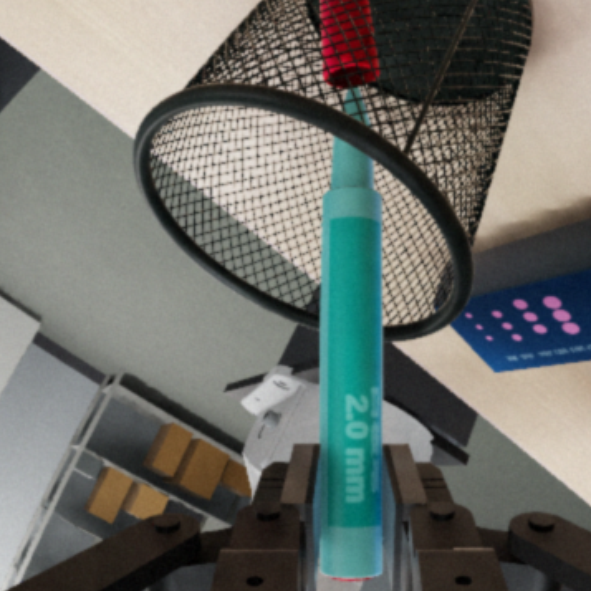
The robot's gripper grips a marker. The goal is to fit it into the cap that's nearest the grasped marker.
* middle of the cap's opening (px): [351, 77]
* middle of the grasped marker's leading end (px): [353, 87]
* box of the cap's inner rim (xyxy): [327, 66, 375, 87]
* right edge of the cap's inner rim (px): [375, 74]
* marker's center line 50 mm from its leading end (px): [351, 248]
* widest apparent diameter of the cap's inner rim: 48 px
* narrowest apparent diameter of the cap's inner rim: 20 px
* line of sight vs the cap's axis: 64°
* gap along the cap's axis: 3.3 mm
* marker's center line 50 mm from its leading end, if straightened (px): [370, 253]
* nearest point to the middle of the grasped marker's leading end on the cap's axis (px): [352, 87]
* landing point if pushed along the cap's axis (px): [352, 77]
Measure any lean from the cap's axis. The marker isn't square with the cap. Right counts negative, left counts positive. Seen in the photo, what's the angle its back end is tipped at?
6°
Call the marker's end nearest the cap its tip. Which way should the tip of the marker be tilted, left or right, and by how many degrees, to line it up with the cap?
Left, 6 degrees
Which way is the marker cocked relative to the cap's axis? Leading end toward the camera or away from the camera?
away
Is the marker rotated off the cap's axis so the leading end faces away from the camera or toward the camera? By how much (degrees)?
away, 7°
